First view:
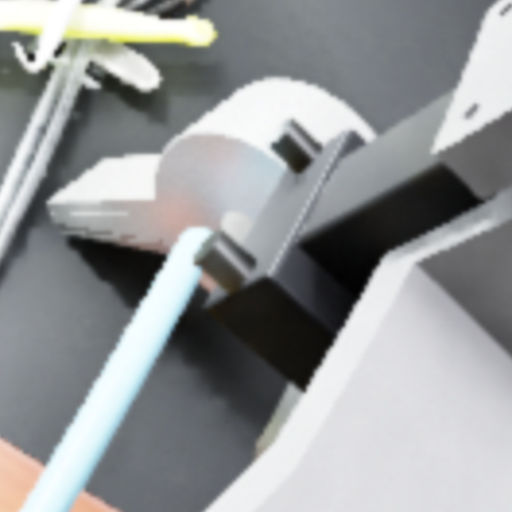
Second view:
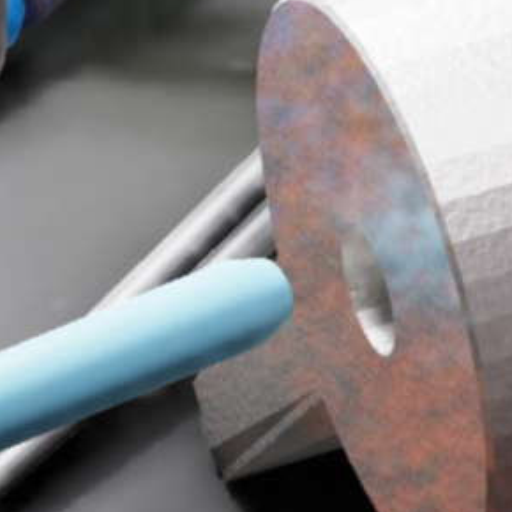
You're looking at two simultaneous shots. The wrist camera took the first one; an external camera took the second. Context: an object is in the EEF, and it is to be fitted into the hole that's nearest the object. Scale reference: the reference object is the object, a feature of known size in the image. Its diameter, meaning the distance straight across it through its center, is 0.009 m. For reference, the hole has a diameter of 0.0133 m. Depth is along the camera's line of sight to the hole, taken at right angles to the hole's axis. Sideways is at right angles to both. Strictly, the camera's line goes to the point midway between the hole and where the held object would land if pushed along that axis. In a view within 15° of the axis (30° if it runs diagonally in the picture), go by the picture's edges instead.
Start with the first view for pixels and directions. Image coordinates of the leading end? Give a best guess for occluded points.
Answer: (201, 237)
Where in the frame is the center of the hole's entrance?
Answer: (243, 234)
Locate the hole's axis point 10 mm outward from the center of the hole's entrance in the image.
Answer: (219, 256)
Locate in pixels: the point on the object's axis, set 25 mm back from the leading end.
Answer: (163, 304)
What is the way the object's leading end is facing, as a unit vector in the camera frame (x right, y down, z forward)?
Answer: [0.42, -0.57, 0.71]
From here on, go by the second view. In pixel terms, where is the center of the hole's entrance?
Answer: (367, 289)
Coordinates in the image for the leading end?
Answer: (272, 291)
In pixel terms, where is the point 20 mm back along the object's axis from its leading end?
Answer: (106, 358)
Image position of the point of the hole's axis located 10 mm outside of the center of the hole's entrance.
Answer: (271, 316)
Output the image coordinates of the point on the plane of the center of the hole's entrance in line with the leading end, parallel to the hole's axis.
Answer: (341, 271)
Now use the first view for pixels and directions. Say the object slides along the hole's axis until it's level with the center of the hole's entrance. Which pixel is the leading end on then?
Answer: (218, 221)
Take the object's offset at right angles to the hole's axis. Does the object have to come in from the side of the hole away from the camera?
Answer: Yes
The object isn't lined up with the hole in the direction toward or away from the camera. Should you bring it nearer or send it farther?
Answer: Nearer
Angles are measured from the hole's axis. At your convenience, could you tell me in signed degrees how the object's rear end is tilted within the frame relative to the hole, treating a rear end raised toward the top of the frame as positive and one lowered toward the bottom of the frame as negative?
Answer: -15°
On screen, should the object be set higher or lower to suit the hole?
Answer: lower
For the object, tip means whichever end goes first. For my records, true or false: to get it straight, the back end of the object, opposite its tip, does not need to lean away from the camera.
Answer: False
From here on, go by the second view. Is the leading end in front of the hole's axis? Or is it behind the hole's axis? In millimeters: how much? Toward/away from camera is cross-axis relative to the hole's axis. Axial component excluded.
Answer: behind, 7.4 mm
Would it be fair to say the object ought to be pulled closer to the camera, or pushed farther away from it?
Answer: pulled
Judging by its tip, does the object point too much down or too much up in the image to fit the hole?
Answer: up
